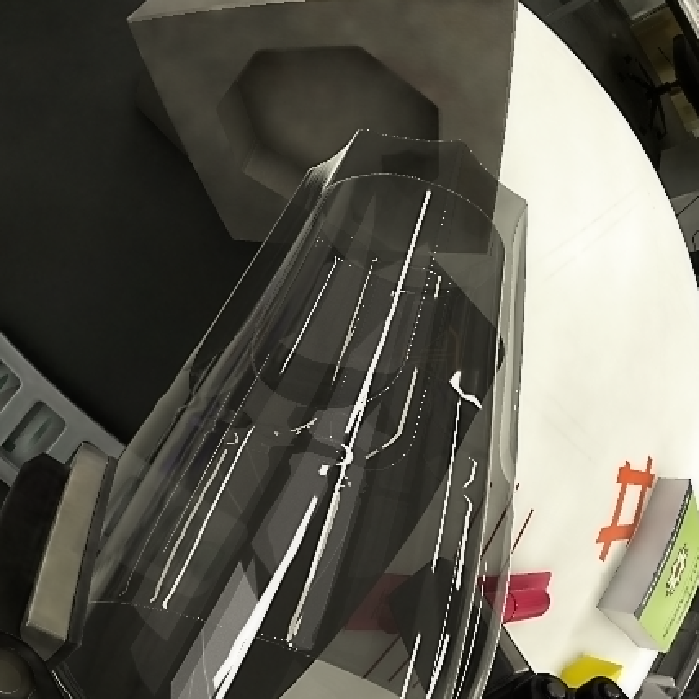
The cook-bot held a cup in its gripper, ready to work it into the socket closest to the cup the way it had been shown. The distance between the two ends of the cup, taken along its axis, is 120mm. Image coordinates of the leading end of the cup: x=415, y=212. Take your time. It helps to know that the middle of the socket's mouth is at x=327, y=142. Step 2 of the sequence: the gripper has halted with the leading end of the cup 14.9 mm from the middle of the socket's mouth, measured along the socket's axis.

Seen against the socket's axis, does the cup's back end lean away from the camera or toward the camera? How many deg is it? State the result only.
1.5 deg away

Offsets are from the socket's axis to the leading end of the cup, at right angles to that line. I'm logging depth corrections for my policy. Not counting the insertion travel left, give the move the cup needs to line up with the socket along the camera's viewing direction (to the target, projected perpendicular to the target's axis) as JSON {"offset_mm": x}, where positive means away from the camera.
{"offset_mm": -4.5}

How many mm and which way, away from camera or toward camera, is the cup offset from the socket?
4.5 mm away from the camera.

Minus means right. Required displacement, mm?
27.2 mm

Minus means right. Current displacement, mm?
-27.2 mm

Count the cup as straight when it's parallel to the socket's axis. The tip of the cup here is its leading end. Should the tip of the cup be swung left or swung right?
It should be swung left.
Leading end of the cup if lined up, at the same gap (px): x=315, y=182
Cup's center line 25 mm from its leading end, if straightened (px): x=407, y=295
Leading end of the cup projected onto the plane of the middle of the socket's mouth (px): x=419, y=171
